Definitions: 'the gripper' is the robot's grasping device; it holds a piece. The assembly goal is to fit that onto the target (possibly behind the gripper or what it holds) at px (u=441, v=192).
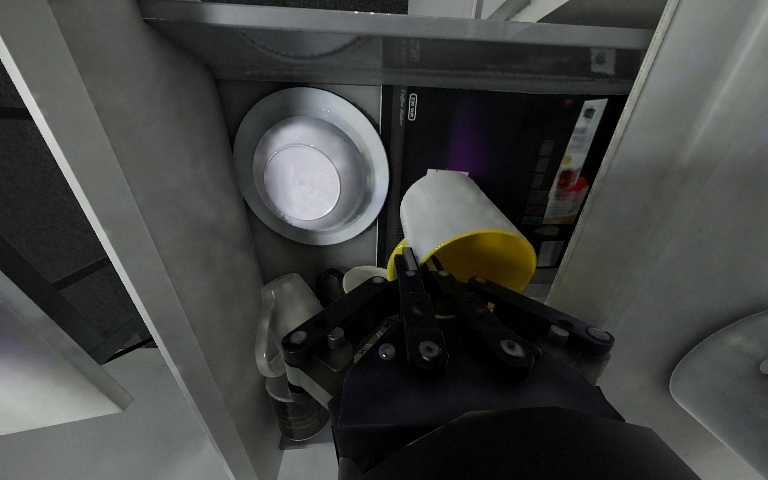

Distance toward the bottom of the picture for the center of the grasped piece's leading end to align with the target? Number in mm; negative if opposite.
-4.8

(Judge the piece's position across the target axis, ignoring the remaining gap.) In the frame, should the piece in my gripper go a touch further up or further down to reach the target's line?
up

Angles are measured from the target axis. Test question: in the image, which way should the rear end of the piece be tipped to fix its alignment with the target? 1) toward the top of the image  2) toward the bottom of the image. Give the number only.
1

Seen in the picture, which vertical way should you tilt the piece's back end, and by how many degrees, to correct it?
Up, 12°
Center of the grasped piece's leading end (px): (439, 208)
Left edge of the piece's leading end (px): (400, 209)
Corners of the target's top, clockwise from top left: (380, 83), (528, 92), (483, 267), (375, 267)
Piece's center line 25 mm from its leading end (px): (445, 222)
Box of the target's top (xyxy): [375, 83, 528, 267]
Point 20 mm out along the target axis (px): (446, 196)
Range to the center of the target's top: 28.9 cm
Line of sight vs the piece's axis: 33°
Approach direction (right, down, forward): [-0.07, -0.42, 0.90]
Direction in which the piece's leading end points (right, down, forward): [-0.05, -0.60, 0.79]

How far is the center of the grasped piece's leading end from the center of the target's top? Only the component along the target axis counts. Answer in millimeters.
Unclear from this far: probably 37 to 67 mm. A closer look would help.
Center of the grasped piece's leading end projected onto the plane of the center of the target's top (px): (427, 196)
